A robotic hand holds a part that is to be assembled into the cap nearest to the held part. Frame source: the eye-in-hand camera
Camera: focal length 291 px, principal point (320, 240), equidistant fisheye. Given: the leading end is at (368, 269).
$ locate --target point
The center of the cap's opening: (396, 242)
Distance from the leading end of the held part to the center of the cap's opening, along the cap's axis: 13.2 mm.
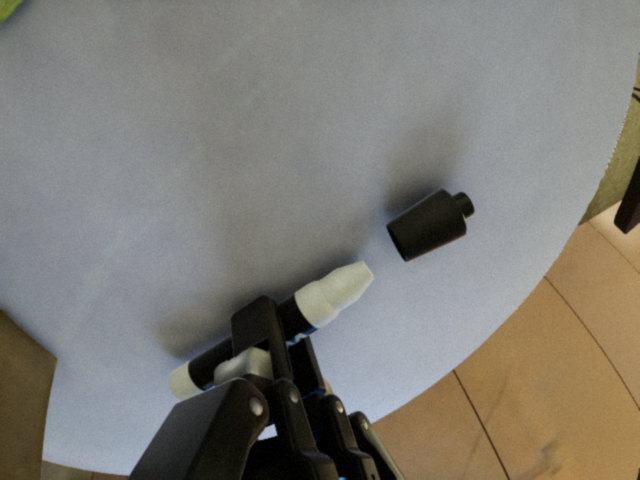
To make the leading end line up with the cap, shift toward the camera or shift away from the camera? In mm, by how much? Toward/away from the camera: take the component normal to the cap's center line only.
Unclear from this view: probably between 14.0 mm toward and 1.0 mm toward. A closer look or another angle would help.
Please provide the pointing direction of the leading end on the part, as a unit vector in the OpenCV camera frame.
[0.81, -0.57, -0.13]
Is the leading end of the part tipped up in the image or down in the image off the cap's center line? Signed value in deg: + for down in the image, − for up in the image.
-7
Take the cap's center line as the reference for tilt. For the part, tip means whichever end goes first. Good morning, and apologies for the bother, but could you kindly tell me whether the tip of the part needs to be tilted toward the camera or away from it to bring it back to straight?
Away
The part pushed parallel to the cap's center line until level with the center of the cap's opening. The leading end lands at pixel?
(399, 253)
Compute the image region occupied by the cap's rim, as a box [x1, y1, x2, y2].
[386, 224, 406, 261]
